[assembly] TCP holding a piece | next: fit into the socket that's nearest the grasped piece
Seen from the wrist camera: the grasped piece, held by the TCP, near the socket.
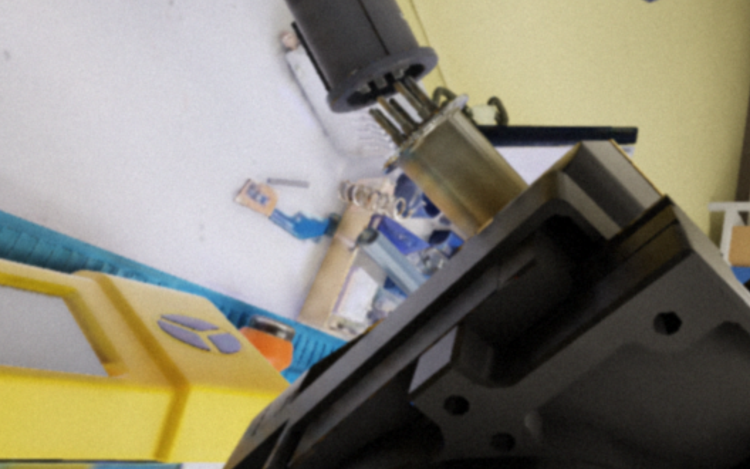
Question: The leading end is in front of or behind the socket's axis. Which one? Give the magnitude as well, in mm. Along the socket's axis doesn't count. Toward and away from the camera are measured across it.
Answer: 2.3 mm in front
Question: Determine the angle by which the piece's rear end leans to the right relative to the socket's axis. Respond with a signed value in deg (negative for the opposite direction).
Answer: 16
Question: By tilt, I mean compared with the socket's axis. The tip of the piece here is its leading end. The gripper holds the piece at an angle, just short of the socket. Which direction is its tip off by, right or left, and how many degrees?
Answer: Left, 16 degrees
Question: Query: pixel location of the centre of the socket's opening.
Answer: (385, 85)
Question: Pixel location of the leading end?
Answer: (388, 94)
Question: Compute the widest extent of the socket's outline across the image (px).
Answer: 85
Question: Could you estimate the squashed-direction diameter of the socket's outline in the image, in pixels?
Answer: 19
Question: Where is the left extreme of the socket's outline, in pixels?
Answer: (347, 104)
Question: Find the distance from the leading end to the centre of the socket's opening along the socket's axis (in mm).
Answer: 2.7
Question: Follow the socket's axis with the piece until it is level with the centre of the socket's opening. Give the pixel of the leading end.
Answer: (383, 84)
